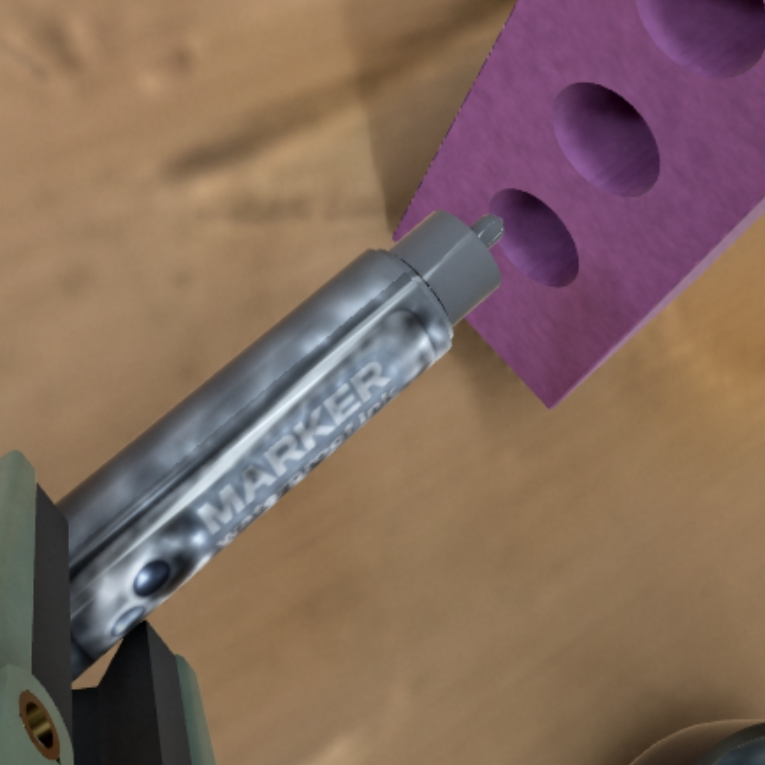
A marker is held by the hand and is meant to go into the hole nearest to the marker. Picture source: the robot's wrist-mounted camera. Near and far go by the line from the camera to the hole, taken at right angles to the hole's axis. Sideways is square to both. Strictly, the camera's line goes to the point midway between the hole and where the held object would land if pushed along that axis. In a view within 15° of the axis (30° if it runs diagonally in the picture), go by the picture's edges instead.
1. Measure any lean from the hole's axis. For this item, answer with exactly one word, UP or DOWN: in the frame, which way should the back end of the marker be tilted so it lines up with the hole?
UP
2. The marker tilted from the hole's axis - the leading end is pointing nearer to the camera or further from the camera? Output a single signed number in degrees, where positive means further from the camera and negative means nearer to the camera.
-12
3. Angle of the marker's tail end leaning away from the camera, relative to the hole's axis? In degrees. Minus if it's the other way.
12
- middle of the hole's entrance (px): [604, 140]
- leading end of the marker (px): [500, 219]
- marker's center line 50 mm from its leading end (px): [248, 434]
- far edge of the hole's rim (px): [571, 165]
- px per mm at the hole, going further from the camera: 4.0
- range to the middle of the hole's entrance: 20.7 cm
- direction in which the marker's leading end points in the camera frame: [0.76, -0.58, 0.29]
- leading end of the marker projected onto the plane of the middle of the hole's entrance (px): [604, 139]
